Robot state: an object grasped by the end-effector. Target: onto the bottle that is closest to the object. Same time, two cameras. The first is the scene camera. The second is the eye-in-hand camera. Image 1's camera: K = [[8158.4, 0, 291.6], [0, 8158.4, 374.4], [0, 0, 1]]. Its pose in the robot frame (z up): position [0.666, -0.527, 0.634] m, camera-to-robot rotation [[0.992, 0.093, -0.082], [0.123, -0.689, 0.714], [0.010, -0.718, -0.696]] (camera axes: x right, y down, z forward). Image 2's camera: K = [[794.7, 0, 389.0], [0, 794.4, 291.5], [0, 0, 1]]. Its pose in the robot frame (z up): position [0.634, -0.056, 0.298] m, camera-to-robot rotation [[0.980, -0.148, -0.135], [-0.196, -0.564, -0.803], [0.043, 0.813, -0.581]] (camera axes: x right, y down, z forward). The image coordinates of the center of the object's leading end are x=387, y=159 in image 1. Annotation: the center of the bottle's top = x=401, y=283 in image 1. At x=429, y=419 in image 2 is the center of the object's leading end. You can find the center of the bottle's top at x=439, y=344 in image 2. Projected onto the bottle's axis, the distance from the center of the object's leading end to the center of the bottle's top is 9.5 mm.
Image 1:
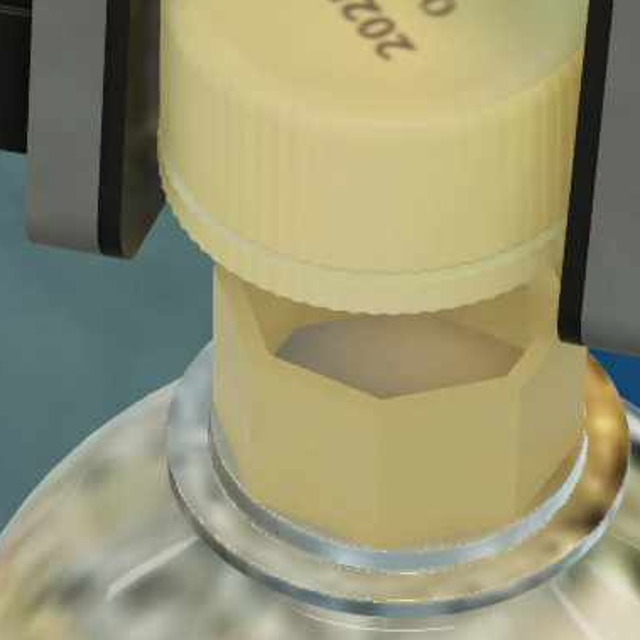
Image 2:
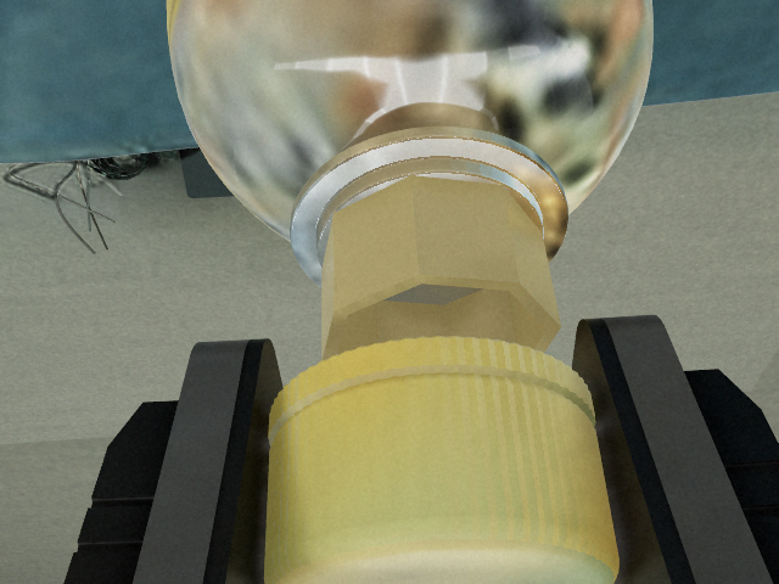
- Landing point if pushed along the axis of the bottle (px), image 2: x=423, y=336
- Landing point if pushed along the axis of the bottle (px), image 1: x=384, y=261
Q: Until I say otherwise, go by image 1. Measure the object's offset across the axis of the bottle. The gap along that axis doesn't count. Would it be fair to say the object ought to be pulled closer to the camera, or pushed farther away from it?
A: pulled
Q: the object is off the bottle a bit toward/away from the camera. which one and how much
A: away, 2 mm
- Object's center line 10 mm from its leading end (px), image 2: x=436, y=520
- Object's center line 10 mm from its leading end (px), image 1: x=387, y=47
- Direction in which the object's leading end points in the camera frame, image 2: [-0.03, -0.81, 0.58]
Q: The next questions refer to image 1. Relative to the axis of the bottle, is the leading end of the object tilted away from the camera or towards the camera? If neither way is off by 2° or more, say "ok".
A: ok
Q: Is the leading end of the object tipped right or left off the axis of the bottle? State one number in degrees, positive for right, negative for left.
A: 1
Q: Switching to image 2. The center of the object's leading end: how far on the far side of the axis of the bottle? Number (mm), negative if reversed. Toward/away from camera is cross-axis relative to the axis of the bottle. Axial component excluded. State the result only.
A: -2
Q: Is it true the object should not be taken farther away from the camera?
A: No
